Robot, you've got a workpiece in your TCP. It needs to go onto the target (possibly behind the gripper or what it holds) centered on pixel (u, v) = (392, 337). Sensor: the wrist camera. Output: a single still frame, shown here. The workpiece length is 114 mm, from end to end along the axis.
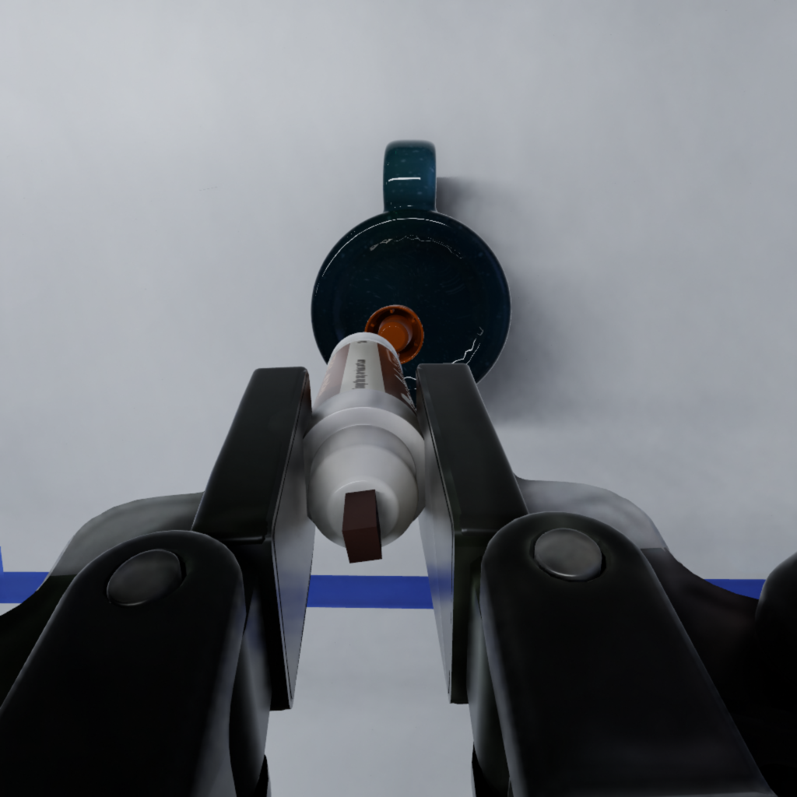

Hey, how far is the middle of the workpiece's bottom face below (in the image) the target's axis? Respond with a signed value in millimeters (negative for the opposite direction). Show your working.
Leading end at (364, 367), target at (392, 337)
Gap along the axis ≈ 26.8 mm
Pushed straight on, it lands at (373, 352)
Its miss has a component of 14.5 px down in the image
Scale that way ≈ 3.38 px/mm
Offset = 14.5 / 3.38 = 4.3 mm
Answer: 4.3
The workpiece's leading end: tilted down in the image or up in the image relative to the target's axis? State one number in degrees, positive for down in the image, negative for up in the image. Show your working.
Leading end at (364, 367)
50 mm back along its center line: (364, 405)
If it were straight, that would be at (338, 412)
The difference has a component of 6.4 px up in the image
At about 5.35 px/mm, that's 6.4 / 5.35 = 1.2 mm
Its tail end leans asin(1.2 / 50) = 1° that way, so its leading end points down in the image
Answer: 1
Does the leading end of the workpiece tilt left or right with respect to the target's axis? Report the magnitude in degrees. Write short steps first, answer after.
Leading end at (364, 367)
50 mm back along its center line: (364, 405)
If it were straight, that would be at (338, 412)
The difference has a component of 26.2 px right
At about 5.47 px/mm, that's 26.2 / 5.47 = 4.8 mm
Its tail end leans asin(4.8 / 50) = 6° that way, so its leading end points left
Answer: left, 6 degrees
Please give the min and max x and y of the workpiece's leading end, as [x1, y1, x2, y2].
[329, 332, 399, 401]
